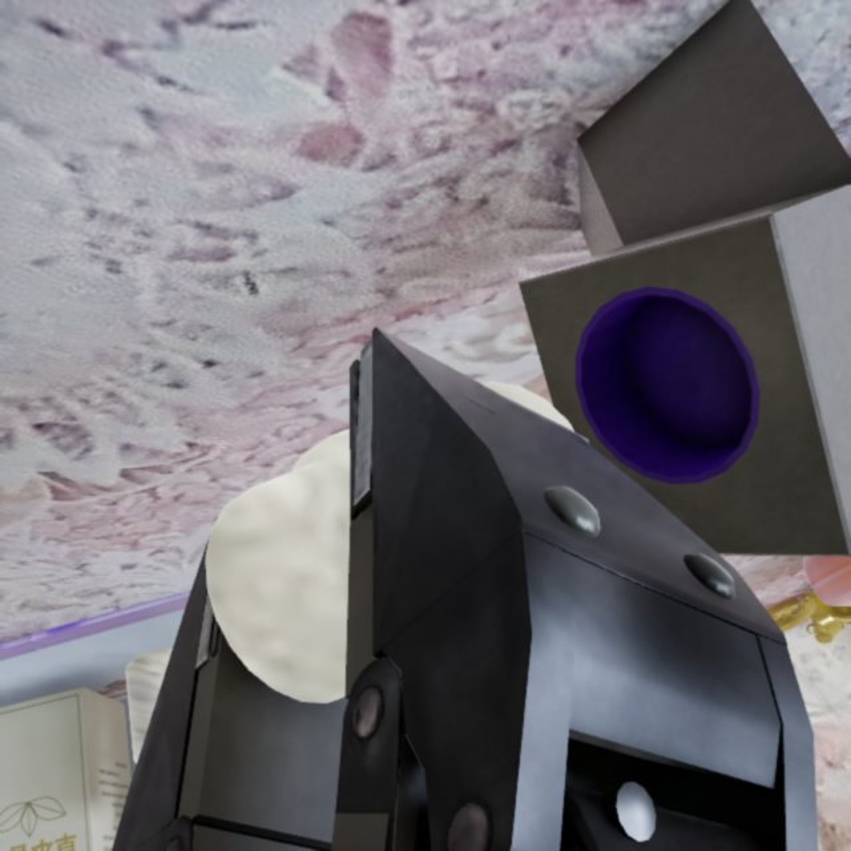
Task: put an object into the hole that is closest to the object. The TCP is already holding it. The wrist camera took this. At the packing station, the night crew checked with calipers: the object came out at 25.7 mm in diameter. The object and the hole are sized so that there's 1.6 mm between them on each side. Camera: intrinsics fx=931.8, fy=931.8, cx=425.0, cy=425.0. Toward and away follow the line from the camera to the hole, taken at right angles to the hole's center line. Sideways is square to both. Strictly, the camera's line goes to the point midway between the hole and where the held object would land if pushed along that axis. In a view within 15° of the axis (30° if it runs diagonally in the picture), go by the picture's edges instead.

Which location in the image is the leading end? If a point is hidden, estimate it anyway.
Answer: (507, 474)
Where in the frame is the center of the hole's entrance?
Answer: (660, 388)
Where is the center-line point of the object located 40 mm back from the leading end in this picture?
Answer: (305, 587)
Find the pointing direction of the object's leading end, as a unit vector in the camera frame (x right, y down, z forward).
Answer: [0.56, -0.23, 0.79]
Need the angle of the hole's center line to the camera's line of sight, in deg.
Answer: 34°
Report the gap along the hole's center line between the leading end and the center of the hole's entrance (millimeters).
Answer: 35 mm
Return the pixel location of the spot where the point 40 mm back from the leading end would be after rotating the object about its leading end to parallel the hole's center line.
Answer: (267, 609)
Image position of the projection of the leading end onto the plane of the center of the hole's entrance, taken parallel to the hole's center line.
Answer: (643, 397)
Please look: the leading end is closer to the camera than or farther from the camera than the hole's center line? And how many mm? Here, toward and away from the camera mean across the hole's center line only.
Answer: farther, 4 mm
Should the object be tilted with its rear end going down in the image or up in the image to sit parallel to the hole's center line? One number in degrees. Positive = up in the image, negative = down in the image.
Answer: 0
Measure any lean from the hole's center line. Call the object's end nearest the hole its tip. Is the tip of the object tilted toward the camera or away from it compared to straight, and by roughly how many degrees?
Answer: Away from the camera, 11°
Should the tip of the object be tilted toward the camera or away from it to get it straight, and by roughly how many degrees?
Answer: Toward the camera, 11°
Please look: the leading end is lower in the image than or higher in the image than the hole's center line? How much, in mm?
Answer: 0 mm
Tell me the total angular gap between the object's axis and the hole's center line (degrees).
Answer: 11°
